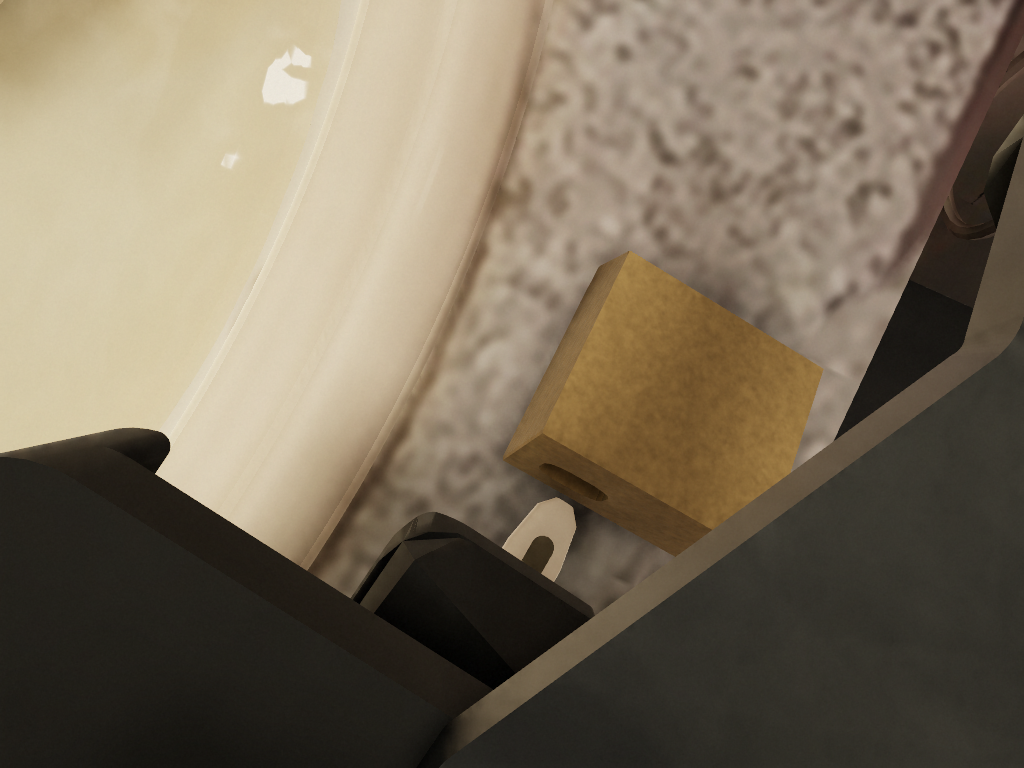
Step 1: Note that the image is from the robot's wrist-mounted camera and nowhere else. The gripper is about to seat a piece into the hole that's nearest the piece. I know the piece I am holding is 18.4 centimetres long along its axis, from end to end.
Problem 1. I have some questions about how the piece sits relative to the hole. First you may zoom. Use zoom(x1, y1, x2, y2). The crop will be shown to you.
zoom(510, 440, 640, 570)
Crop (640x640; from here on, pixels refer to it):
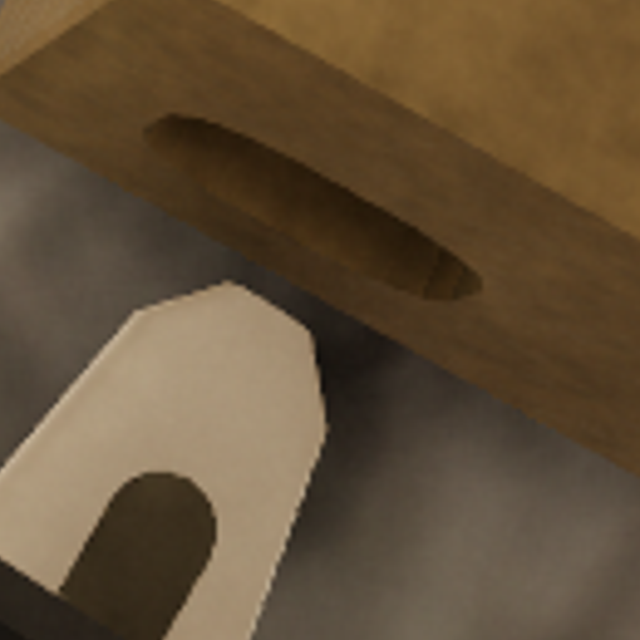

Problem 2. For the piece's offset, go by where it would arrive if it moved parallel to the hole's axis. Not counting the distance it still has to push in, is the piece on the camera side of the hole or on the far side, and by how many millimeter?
On the far side, 7.3 mm.

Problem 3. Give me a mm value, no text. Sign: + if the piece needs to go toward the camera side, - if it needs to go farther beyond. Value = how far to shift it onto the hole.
7.3

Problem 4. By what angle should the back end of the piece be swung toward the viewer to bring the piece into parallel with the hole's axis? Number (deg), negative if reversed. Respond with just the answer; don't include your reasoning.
6

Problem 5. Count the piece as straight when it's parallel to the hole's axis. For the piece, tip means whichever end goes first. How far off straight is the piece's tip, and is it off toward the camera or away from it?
6°, toward the camera

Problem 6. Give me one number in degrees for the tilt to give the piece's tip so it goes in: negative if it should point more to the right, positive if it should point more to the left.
+6°

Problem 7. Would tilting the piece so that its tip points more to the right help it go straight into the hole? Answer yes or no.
no
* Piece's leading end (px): (267, 309)
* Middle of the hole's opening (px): (310, 209)
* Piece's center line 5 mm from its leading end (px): (206, 413)
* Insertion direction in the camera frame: [0.43, -0.82, 0.37]
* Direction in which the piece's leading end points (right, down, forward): [0.52, -0.81, 0.26]
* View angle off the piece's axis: 81°
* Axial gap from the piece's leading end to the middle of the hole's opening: 0.0025 m
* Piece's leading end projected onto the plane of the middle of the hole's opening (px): (290, 256)
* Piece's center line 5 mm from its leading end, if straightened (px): (218, 417)
